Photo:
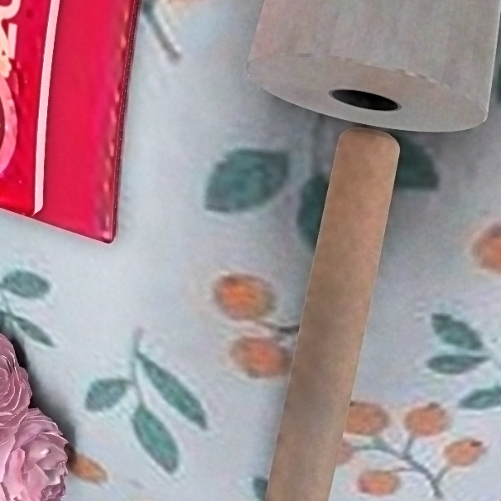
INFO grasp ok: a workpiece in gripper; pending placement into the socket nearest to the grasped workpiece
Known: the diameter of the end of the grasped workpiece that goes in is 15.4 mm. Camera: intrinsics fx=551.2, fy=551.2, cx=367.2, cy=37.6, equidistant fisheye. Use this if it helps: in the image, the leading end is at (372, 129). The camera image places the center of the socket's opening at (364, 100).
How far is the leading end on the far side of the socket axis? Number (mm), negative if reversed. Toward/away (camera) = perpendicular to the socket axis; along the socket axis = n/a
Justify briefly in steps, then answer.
Leading end at (372, 129), socket at (364, 100)
Gap along the axis ≈ 6.1 mm
Pushed straight in, it lands at (376, 105)
Its miss has a component of 2.4 px to the far side
Scale that way ≈ 0.93 px/mm
Offset = 2.4 / 0.93 = 2.6 mm
So: 2.6
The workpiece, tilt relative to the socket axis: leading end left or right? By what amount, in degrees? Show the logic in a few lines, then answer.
Leading end at (372, 129)
50 mm back along its center line: (333, 327)
If it were straight, that would be at (331, 326)
The difference has a component of 1.9 px right
At about 4.21 px/mm, that's 1.9 / 4.21 = 0.5 mm
Its back end leans asin(0.5 / 50) = 1° that way, so its leading end points left
So: Left, 1°
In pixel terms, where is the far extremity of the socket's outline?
(363, 108)
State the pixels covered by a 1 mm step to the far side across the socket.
0.9
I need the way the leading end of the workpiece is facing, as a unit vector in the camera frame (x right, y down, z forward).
[0.19, -0.92, 0.34]
